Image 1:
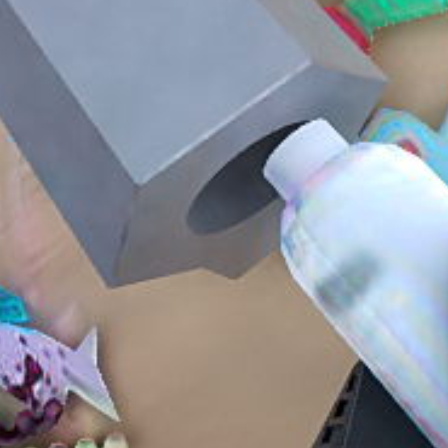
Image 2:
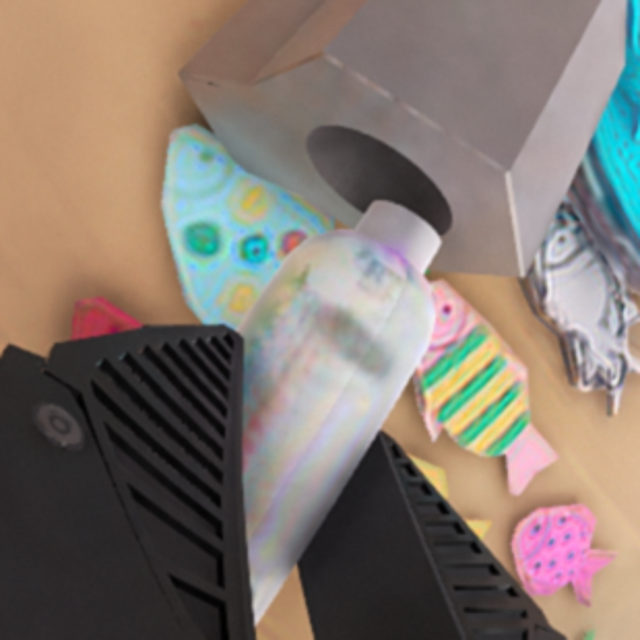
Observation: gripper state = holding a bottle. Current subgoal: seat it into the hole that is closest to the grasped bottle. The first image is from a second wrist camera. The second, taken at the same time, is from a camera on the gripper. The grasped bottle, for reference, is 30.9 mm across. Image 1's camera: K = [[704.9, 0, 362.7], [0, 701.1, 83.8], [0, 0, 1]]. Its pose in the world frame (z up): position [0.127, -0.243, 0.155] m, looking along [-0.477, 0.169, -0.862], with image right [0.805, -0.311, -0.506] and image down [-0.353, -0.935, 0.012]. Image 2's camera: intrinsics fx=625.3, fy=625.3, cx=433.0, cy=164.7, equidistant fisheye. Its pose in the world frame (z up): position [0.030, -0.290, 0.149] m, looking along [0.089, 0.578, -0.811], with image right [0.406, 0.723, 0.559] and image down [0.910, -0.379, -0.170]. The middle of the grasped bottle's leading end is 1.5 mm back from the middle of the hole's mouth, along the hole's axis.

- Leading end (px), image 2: [405, 225]
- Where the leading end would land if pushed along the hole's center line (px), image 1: [291, 142]
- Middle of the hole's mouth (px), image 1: [258, 179]
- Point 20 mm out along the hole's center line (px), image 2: [318, 270]
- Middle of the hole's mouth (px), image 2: [376, 185]

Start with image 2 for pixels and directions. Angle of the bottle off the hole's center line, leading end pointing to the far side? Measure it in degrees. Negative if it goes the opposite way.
-3
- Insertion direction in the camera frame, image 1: [-0.63, -0.69, 0.36]

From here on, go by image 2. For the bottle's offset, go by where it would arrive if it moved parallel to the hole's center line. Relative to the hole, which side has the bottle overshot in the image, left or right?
Right

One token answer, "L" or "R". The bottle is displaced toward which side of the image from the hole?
R
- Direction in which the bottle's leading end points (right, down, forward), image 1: [-0.66, -0.67, 0.33]
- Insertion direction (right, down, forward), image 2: [0.47, -0.74, 0.48]
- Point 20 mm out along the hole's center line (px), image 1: [321, 259]
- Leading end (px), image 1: [296, 148]

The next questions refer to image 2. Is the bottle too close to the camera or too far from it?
Too far

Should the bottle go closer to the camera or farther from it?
Closer
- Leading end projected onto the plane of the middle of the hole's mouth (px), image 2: [409, 218]
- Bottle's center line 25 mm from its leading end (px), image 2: [336, 333]

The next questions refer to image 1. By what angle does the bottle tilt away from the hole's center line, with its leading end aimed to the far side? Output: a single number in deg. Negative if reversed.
-2

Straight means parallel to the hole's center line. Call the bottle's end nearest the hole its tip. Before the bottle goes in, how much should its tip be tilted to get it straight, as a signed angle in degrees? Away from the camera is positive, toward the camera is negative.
+2°
